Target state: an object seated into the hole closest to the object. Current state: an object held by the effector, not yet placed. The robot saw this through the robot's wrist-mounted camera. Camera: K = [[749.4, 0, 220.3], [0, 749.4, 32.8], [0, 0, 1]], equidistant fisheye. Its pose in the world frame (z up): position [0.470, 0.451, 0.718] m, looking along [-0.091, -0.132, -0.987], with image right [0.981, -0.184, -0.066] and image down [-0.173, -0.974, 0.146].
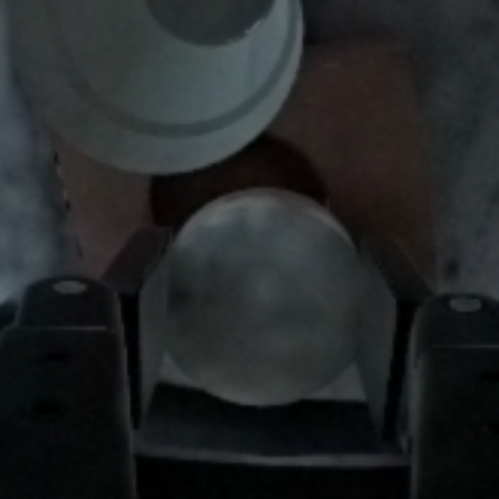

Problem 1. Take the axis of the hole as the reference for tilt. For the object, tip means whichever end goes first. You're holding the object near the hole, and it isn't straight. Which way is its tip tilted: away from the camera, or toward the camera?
away
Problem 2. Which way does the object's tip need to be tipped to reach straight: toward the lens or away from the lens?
Toward the lens, by 8°.
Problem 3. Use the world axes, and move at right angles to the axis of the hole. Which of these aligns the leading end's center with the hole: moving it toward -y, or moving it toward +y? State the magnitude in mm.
+y, 9.5 mm
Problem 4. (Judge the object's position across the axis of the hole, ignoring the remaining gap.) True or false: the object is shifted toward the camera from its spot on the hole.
False
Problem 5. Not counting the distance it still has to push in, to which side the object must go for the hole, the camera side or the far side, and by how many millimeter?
To the camera side, 8.3 mm.
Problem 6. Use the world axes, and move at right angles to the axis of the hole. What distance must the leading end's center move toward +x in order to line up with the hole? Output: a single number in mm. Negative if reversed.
-4.2
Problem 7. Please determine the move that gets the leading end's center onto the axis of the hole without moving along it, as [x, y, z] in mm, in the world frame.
[-4.2, 9.5, 0.0]
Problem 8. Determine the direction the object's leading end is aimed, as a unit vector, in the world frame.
[-0.03, -0.14, -0.99]
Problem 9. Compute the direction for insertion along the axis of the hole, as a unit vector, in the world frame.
[0.00, 0.00, -1.00]
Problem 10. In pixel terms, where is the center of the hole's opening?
[234, 216]
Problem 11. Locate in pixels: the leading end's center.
[263, 282]
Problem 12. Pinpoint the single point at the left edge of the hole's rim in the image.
[141, 208]
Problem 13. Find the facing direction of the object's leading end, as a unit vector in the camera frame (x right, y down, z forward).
[0.06, 0.00, 1.00]
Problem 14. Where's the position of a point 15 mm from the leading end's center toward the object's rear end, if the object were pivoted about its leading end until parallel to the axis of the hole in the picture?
[261, 322]
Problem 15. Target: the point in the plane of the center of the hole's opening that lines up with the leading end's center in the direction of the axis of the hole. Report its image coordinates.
[263, 256]
